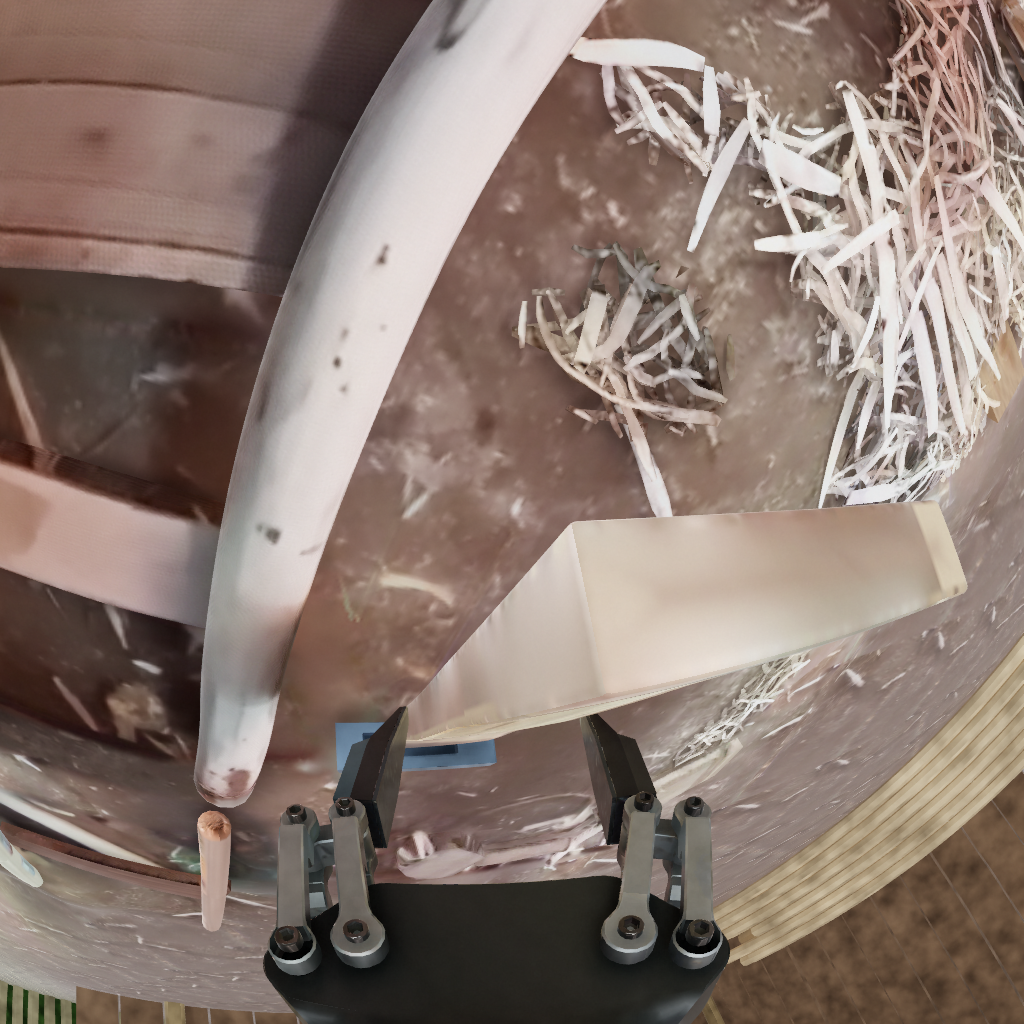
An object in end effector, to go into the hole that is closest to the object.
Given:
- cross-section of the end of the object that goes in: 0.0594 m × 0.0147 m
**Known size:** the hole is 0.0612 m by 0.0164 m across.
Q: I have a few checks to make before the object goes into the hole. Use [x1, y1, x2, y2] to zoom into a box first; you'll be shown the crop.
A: [270, 570, 550, 850]
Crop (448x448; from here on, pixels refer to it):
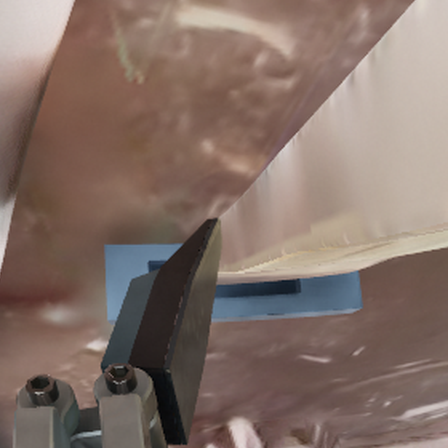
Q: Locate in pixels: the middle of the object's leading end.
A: [274, 263]
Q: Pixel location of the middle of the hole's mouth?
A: [224, 278]
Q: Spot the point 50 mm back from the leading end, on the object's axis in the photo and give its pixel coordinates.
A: [293, 257]
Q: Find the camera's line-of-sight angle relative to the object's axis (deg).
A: 8 degrees
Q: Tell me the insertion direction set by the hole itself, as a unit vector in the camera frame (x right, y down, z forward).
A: [-0.24, 0.53, 0.82]
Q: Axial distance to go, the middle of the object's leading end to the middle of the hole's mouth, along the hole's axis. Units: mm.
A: Hard to tell when looking along the axis: probably 0 to 27 mm. A side view would settle it.
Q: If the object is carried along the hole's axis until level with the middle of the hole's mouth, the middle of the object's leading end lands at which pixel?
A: [270, 267]
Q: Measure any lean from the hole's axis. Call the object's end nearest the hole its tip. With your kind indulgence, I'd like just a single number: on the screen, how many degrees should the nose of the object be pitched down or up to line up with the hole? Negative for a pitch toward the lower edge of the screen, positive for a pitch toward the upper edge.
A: -6°
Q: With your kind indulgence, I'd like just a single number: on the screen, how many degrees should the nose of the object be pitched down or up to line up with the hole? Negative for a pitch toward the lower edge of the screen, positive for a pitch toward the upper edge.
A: -6°
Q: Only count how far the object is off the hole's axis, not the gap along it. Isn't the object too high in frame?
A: Yes
